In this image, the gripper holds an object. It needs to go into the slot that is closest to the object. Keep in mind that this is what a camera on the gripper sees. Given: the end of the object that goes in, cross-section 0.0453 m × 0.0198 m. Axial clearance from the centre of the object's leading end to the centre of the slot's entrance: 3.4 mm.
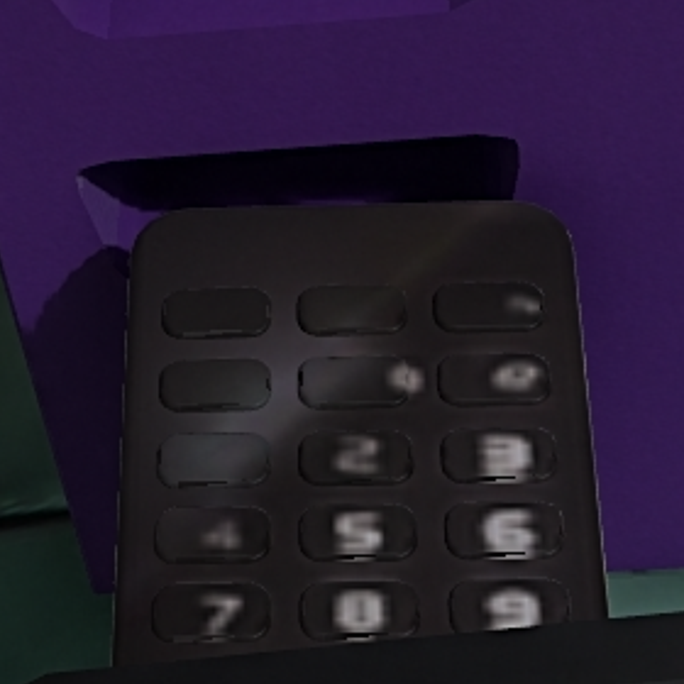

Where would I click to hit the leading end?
[349, 255]
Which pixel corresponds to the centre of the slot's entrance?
[302, 219]
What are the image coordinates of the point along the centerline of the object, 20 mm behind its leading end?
[352, 406]
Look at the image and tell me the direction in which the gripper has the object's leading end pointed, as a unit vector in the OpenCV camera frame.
[0.02, -0.84, 0.55]
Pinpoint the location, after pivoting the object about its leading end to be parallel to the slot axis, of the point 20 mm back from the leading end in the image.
[349, 397]
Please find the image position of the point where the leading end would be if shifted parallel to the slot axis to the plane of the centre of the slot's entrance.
[349, 232]
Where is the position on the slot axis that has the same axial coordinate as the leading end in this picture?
[301, 242]
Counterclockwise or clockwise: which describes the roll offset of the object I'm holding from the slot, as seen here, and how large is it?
Clockwise, 5°.
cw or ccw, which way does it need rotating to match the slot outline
ccw
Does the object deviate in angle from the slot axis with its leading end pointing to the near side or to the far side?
near side
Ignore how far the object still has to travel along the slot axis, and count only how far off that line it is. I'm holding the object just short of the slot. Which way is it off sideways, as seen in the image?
Right.
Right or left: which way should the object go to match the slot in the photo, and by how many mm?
Left, 5 mm
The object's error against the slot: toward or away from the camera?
Away
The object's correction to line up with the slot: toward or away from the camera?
Toward
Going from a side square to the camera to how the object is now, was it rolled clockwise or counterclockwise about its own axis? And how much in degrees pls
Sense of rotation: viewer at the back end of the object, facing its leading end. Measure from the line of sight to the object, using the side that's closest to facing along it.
1° clockwise
